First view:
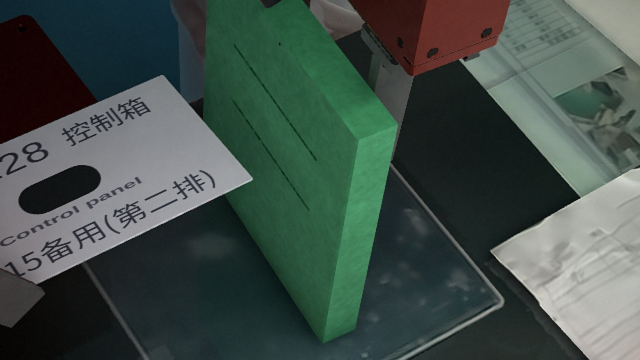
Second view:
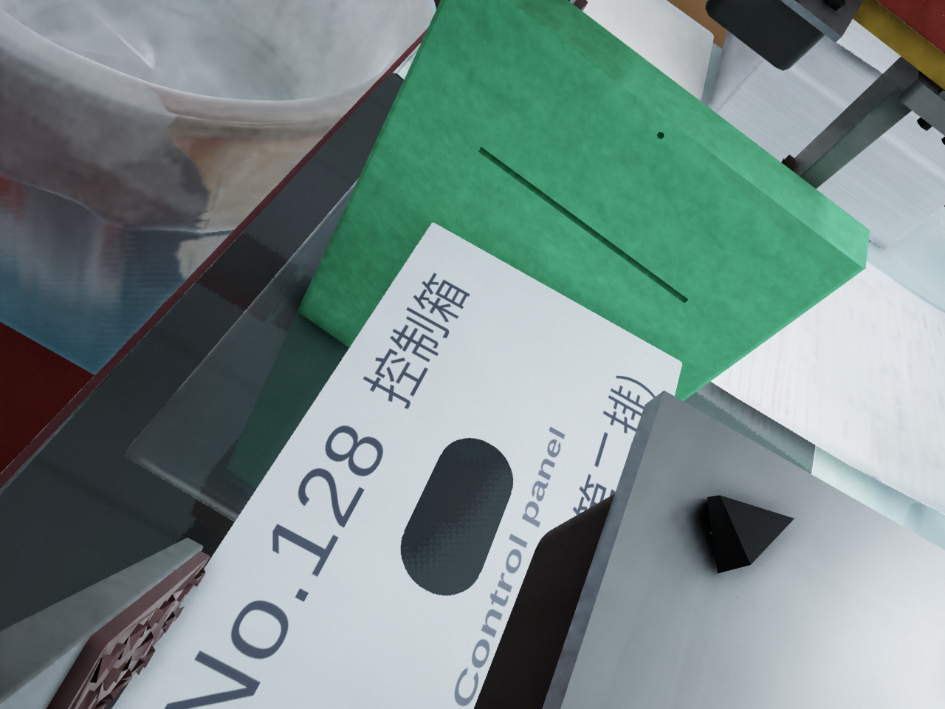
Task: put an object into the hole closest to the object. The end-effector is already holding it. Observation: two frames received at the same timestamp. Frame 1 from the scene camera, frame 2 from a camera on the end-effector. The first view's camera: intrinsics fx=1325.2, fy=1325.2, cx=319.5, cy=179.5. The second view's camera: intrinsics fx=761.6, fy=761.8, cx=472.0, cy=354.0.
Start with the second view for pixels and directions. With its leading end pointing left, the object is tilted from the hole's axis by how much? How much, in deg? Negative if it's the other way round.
+4
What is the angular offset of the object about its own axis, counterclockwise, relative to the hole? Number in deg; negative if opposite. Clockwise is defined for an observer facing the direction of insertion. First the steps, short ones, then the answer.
Across its leading end, its midline runs from (432, 221) to (681, 363)
Matched to the hole, that would run from (436, 213) to (674, 369)
So it's rolled about 5° counterclockwise
Final answer: +5
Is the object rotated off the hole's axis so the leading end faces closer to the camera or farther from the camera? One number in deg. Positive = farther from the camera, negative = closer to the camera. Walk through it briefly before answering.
If it were straight, the object would be seen about 42° from end-on
It's seen about 43° from end-on
Its tail end leans 43 - 42 = 1° farther from the camera, so its leading end points closer to the camera
Final answer: -1
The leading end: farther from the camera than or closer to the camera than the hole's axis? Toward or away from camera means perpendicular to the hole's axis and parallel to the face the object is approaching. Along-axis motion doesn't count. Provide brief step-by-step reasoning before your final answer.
The second view: leading end at (558, 293), hole at (584, 226)
The first view: leading end at (206, 125), hole at (274, 100)
Let g be the gap along the axis, d the offset away from the second view's camera, and s the offset to the right in the second view
s ≈ 3.1 mm
In the second view it looks 19.0 mm out along the axis: 0.59 g + 0.8 d - 0.01 s = 19.0
In the first view it looks 32.7 mm out along the axis: 0.93 g + 0.25 d - 0.26 s = 32.7
Solving: g = 37.0 mm, d = -3.5 mm
Final answer: closer
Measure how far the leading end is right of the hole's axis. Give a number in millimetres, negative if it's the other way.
+3.1
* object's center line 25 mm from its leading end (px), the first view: (159, 146)
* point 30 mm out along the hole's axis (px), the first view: (217, 122)
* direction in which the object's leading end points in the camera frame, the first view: [0.82, -0.41, 0.40]
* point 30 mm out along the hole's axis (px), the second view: (552, 281)
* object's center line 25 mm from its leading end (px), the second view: (531, 355)
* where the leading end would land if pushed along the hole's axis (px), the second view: (597, 222)
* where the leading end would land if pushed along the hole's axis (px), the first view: (277, 98)
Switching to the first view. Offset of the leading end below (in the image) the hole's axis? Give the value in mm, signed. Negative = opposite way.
-0.4
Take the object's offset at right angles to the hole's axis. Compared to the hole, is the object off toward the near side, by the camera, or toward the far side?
Toward the near side, 4.6 mm.
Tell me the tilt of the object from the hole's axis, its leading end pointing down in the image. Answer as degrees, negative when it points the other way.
-4
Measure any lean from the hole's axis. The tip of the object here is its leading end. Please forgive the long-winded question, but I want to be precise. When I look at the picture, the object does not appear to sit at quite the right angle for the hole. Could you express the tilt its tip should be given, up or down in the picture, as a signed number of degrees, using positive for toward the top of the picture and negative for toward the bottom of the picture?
-4°
